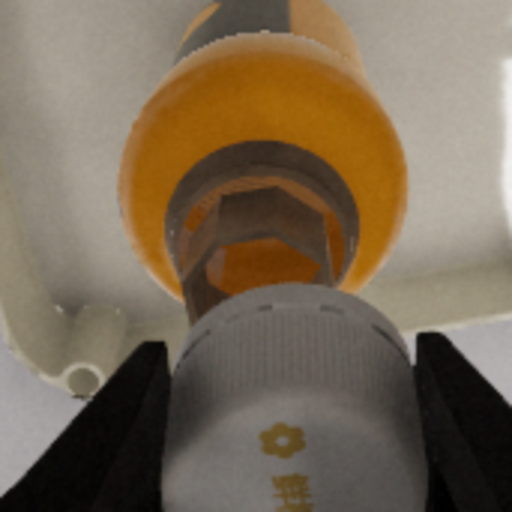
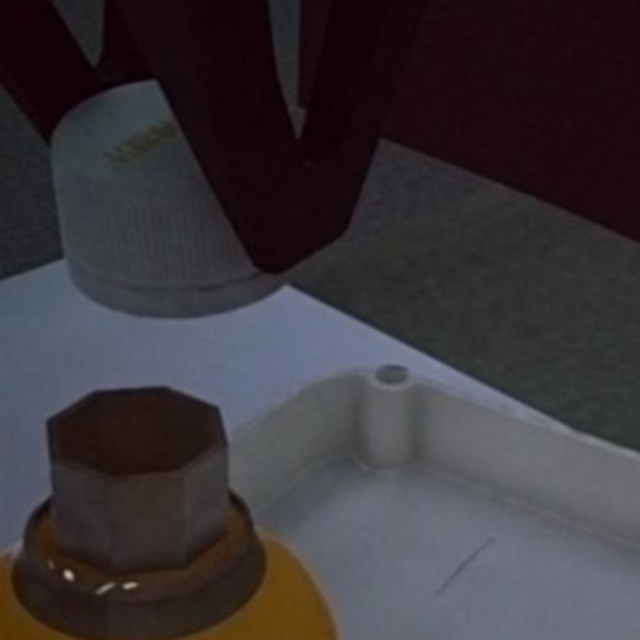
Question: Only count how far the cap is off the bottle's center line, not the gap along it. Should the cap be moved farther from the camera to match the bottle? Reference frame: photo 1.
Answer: Yes
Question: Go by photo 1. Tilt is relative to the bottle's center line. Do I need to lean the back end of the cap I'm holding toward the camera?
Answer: Yes.
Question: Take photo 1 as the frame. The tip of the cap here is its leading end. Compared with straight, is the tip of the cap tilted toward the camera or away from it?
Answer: The tip is tilted 7° toward the camera.
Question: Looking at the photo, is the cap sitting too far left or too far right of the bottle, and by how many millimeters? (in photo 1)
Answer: Too far right, 4.9 mm
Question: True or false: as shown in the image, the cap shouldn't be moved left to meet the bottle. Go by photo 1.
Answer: False
